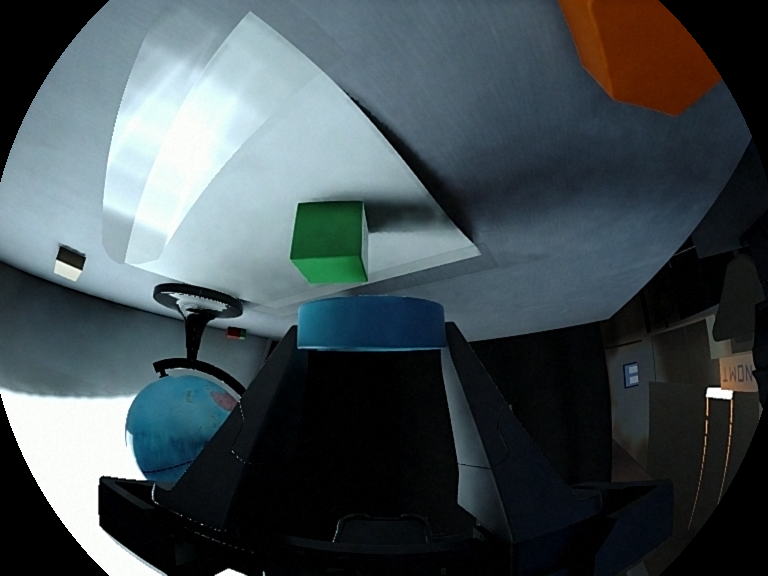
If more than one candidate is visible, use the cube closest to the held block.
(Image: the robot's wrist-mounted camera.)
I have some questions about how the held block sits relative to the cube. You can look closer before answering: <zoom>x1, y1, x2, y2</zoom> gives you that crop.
<zoom>260, 160, 520, 420</zoom>
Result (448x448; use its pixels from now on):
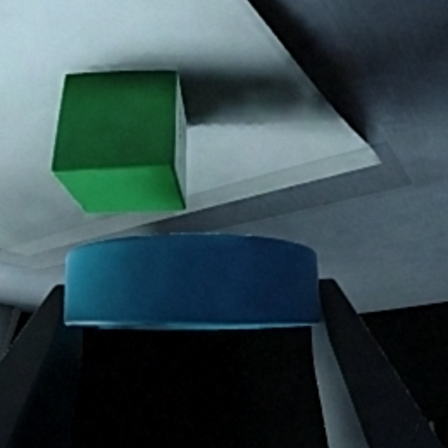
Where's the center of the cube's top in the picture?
[123, 193]
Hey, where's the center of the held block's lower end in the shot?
[191, 258]
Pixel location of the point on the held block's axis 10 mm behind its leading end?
[192, 306]
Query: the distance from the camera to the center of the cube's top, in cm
11.0 cm
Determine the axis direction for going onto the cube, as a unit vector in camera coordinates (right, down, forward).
[-0.02, -0.95, 0.32]
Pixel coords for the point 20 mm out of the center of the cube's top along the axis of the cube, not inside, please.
[119, 279]
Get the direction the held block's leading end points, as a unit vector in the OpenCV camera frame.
[-0.01, -0.97, 0.24]
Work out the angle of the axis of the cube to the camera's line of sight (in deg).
68 degrees
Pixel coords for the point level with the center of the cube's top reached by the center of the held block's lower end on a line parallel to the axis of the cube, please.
[191, 184]
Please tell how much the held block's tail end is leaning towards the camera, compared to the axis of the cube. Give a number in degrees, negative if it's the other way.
-5
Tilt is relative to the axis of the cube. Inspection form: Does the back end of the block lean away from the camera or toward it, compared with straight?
The back end leans 5° away from the camera.
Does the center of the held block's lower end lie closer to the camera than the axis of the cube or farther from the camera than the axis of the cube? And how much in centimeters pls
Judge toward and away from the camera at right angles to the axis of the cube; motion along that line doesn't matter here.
Closer, 0.64 cm
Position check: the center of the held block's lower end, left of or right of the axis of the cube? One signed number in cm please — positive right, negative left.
1.53
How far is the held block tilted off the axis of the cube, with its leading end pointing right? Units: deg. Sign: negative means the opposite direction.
-1
